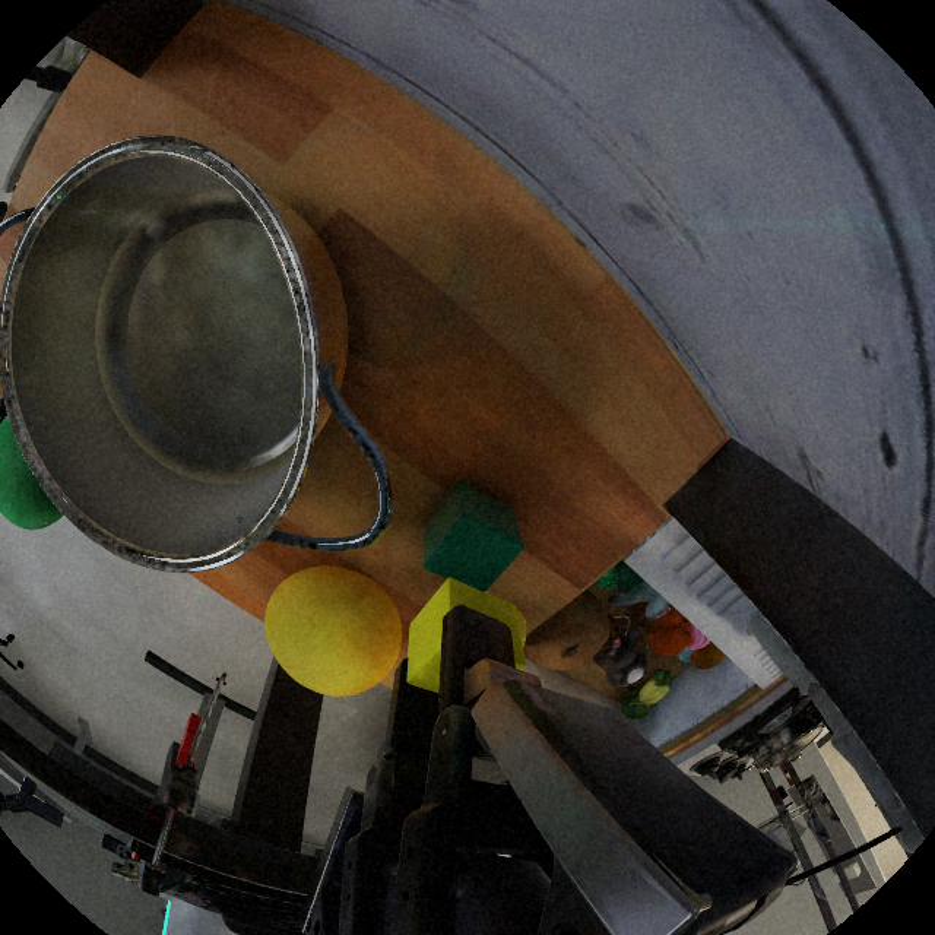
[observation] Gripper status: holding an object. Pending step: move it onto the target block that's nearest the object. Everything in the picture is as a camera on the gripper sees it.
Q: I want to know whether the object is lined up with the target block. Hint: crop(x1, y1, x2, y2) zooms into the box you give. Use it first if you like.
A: crop(370, 440, 590, 660)
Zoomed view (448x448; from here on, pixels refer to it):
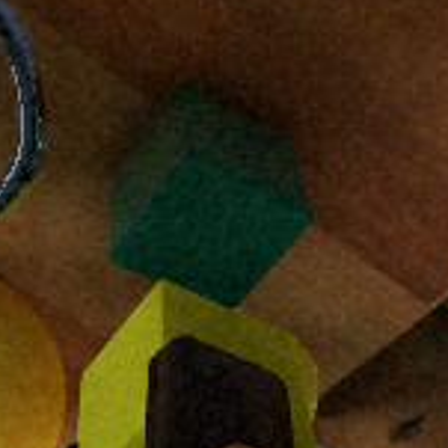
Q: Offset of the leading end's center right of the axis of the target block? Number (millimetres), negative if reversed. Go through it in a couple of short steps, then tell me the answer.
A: Leading end at [187, 355], target block at [211, 242]
Gap along the axis ≈ 16.0 mm
Pushed straight on, it lands at [183, 298]
Its miss has a component of 34.3 px left
Scale that way ≈ 5.16 px/mm
Offset = 34.3 / 5.16 = 6.6 mm
=> -6.6
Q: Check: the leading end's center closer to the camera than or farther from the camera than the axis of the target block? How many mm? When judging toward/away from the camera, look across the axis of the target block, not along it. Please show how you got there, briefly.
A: Leading end at [187, 355], target block at [211, 242]
Gap along the axis ≈ 16.0 mm
Pushed straight on, it lands at [183, 298]
Its miss has a component of 53.2 px farther from the camera
Scale that way ≈ 3.86 px/mm
Offset = 53.2 / 3.86 = 13.8 mm
=> farther, 13.8 mm
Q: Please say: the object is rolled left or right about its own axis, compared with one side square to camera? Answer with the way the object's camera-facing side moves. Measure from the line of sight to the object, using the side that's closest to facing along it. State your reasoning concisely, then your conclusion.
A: Across its leading end, its midline runs from [118, 326] to [252, 381]
Square to the camera, that would run from [108, 358] to [266, 351]
So it's rolled about 34° right
=> right
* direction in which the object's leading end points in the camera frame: [-0.04, -0.43, 0.90]
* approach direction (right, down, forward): [-0.07, -0.43, 0.90]
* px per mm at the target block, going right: 5.3
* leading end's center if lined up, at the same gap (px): [219, 298]
